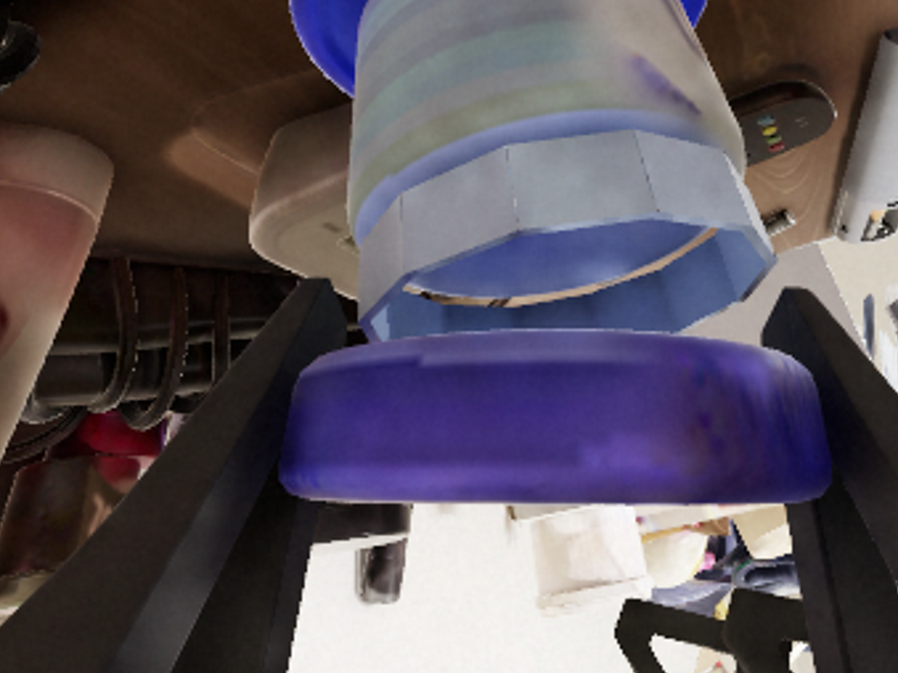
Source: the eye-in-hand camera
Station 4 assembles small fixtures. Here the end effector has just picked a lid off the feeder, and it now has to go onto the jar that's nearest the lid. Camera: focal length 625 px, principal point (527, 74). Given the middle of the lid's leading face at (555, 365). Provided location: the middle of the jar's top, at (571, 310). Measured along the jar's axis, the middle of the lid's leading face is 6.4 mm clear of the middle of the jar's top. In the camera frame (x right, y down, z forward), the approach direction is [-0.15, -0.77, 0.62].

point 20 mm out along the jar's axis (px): (605, 491)
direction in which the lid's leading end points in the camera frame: [0.02, -0.85, 0.53]

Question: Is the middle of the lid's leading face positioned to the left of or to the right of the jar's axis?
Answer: left

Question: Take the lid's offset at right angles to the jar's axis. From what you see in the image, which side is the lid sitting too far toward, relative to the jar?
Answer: The left

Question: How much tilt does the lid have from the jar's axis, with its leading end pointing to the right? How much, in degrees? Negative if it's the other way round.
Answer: 10
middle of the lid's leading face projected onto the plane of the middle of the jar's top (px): (546, 314)
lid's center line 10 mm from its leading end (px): (555, 460)

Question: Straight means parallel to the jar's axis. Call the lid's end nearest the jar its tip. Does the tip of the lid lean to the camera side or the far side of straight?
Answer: It leans to the camera side, by 6°.

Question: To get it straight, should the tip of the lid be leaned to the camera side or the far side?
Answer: Lean it 6° to the far side.
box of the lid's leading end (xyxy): [312, 321, 805, 389]
